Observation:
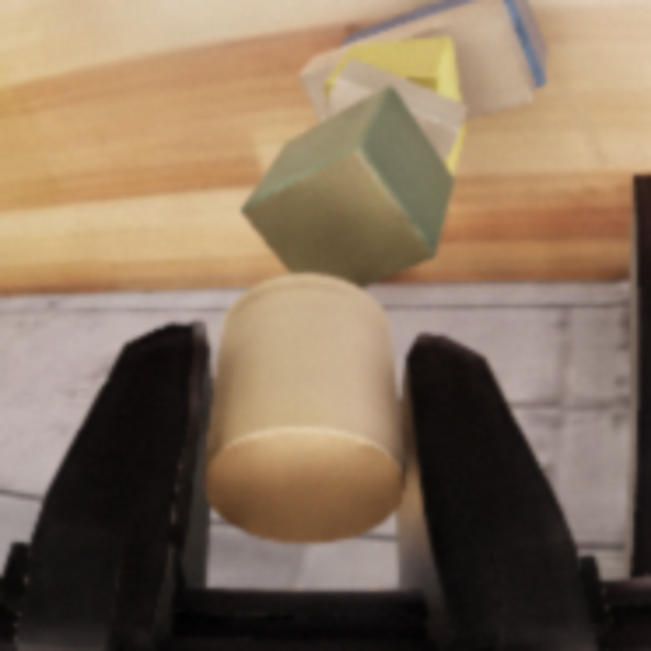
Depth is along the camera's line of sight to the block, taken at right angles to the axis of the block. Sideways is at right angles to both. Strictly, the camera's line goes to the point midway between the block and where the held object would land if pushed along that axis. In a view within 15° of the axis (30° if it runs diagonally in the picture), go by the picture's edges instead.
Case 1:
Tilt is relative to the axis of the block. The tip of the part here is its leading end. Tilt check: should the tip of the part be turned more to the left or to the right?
right
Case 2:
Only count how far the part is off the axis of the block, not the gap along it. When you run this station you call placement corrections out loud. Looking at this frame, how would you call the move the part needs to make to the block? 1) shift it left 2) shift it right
1
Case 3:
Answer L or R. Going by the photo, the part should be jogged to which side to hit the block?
L
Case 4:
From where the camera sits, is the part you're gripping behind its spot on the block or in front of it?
In front
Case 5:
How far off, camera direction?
1.6 mm too close to the camera.
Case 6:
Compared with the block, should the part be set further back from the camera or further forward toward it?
Further back
